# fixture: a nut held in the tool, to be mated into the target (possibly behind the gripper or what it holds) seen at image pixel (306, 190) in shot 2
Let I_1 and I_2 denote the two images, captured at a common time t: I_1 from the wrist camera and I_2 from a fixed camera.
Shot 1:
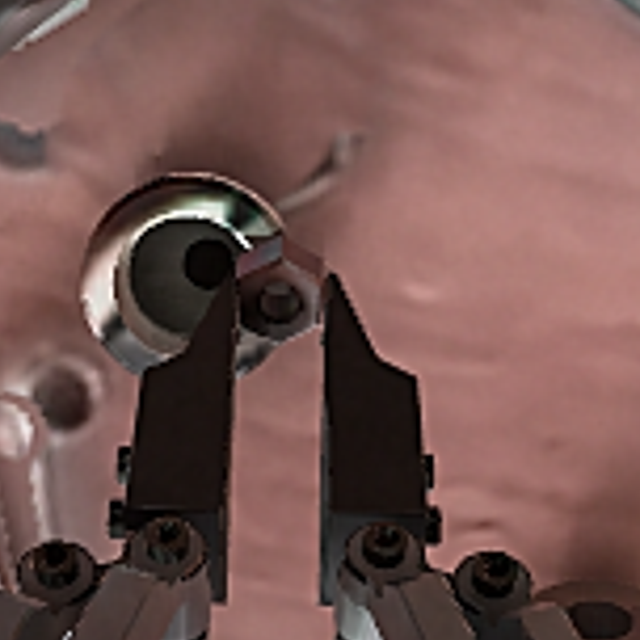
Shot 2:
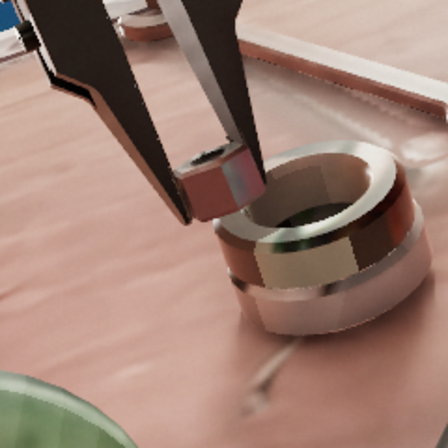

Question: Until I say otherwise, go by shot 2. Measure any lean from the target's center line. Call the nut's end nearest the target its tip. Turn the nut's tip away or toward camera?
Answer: away

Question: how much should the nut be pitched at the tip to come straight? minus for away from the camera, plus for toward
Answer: -16°

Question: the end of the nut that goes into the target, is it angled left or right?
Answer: right

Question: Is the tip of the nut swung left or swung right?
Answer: It's swung right.

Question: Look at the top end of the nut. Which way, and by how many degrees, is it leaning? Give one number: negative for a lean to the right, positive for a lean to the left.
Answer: +5°

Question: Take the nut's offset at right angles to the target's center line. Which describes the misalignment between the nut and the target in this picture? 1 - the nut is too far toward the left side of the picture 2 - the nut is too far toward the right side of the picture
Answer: 1

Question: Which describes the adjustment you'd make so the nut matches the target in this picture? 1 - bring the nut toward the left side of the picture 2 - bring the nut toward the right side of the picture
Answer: 2

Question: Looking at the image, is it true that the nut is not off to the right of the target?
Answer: Yes

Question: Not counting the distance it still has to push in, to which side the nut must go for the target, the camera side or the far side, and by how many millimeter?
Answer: To the far side, 6.7 mm.
